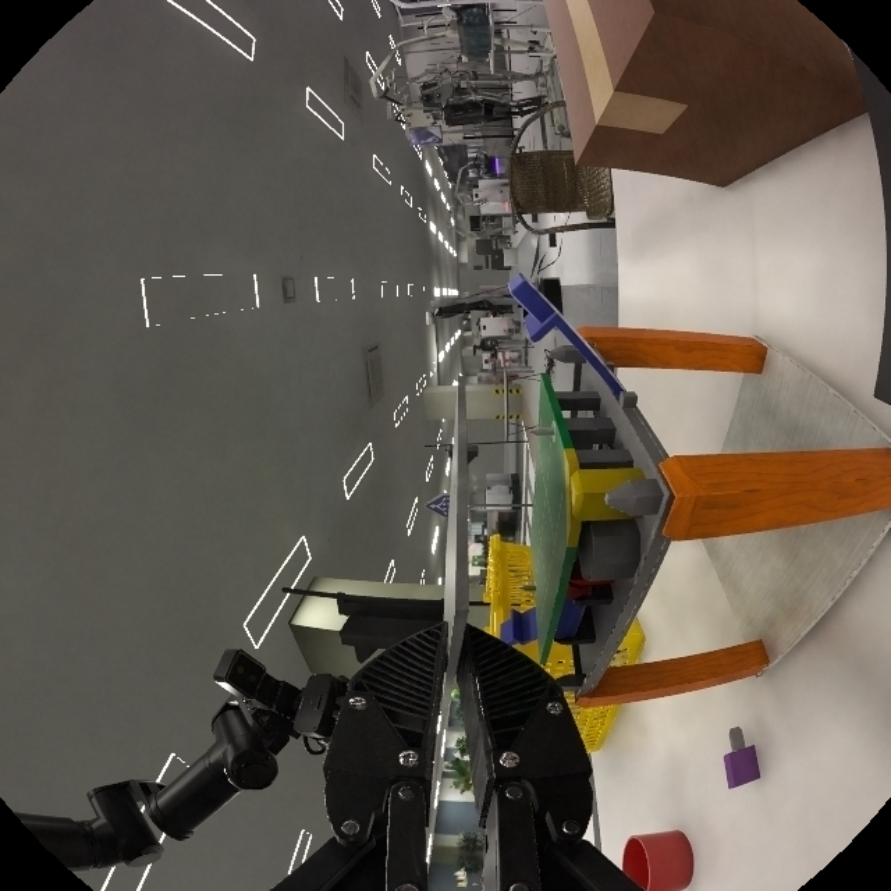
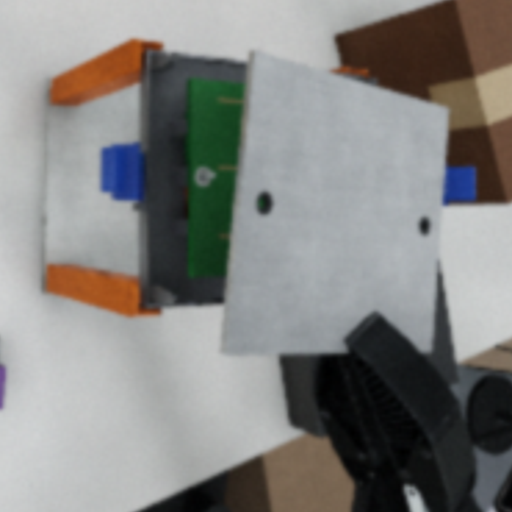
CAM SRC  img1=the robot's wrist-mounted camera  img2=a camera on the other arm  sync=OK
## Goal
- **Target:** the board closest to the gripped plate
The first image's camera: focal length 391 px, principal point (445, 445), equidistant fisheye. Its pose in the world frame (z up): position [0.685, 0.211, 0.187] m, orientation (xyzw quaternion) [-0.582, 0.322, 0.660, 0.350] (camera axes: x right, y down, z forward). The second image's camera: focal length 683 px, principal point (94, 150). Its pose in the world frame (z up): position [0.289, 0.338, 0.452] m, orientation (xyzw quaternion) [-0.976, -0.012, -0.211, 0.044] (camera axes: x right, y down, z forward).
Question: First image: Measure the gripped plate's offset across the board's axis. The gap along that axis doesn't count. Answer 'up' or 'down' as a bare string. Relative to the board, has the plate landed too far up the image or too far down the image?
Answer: down

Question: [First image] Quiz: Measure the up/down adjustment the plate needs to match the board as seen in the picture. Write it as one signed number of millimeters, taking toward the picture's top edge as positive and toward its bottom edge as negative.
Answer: +19.3 mm

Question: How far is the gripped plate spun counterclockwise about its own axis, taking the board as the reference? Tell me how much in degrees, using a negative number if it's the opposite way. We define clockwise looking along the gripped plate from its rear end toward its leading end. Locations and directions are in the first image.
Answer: -5

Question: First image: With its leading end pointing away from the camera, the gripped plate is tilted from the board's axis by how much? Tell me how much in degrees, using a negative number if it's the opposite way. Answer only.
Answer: 7

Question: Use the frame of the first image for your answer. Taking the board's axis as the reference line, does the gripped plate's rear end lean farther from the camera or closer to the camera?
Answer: Closer

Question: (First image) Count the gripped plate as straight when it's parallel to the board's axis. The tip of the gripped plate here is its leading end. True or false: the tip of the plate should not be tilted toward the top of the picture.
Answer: False

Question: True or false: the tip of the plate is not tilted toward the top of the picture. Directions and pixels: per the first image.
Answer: True

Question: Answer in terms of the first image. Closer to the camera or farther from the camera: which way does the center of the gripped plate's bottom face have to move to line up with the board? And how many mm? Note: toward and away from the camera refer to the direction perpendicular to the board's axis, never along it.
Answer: Farther, 7.0 mm

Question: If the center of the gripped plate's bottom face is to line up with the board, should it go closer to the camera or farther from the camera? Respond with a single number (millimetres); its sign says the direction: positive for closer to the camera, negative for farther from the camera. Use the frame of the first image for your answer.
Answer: -7.0
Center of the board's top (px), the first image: (544, 525)
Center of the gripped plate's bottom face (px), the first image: (456, 563)
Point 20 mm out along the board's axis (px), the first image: (506, 525)
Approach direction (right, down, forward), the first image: [0.99, -0.02, -0.12]
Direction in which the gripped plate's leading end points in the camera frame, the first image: [1.00, 0.05, 0.00]
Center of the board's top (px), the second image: (292, 179)
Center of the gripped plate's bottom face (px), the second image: (345, 215)
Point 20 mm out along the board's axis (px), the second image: (318, 177)
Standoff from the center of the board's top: 45.6 mm
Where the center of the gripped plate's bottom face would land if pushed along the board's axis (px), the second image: (281, 214)
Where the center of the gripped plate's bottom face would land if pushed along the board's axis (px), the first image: (546, 562)
